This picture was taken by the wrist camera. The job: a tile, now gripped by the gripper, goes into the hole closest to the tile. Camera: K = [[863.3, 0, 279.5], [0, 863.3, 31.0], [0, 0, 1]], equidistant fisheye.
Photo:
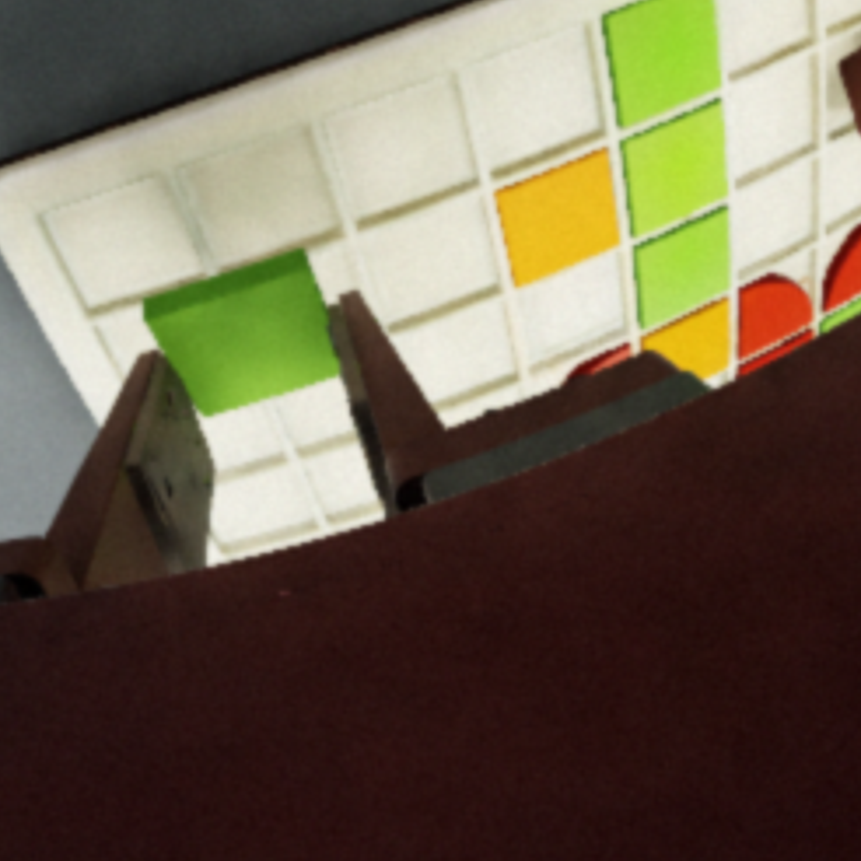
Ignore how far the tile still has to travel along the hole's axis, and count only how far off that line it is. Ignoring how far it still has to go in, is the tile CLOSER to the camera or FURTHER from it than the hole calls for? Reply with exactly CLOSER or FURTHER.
FURTHER

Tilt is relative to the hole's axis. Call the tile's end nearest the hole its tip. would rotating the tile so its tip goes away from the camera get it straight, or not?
yes

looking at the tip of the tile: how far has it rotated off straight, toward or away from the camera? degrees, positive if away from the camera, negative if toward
-8°

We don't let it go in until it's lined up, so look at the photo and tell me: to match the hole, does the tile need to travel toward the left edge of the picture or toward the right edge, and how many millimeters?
Toward the right edge, 6.5 mm

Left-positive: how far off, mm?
6.5 mm

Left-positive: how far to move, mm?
-6.5 mm
